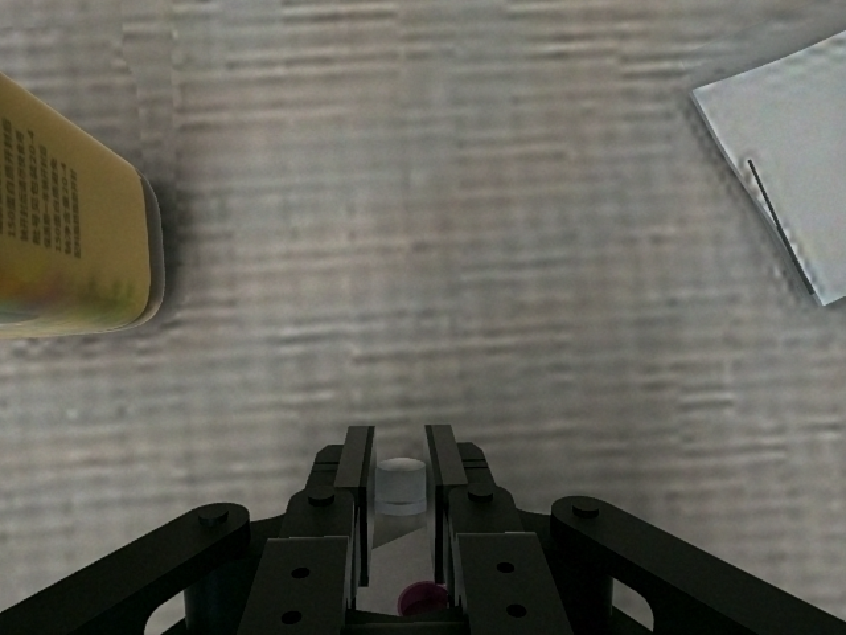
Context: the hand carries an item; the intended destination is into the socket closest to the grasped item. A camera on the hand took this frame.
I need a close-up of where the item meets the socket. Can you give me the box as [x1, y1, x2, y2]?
[240, 335, 540, 635]
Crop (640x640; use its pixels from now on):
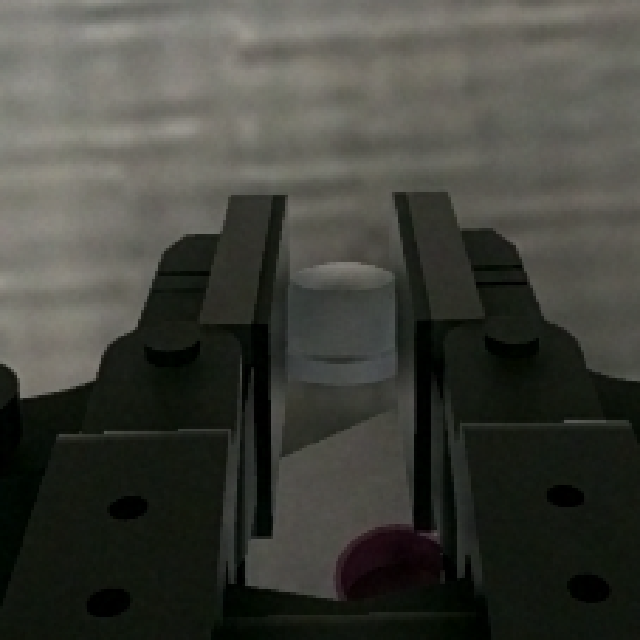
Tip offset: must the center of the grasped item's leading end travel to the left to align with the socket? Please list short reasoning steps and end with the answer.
Leading end at [342, 365], socket at [398, 576]
Gap along the axis ≈ 38.6 mm
Pushed straight in, it lands at [348, 592]
Its miss has a component of 50.4 px to the left
Scale that way ≈ 7.6 px/mm
Offset = 50.4 / 7.6 = 6.6 mm
=> No
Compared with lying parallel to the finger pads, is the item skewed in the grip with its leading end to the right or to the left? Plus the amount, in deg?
0 degrees
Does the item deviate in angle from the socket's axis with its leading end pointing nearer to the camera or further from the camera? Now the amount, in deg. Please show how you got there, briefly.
If it were straight, the item would be seen about 47° from end-on
It's seen about 71° from end-on
Its rear end leans 71 - 47 = 24° further from the camera, so its leading end points nearer to the camera
=> 24 degrees nearer
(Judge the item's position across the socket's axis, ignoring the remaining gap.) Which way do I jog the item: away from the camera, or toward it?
away
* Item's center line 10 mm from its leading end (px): [342, 281]
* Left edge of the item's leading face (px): [282, 365]
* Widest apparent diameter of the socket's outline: 115 px
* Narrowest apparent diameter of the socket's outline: 96 px
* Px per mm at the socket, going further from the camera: 6.5
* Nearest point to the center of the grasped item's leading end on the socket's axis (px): [398, 350]
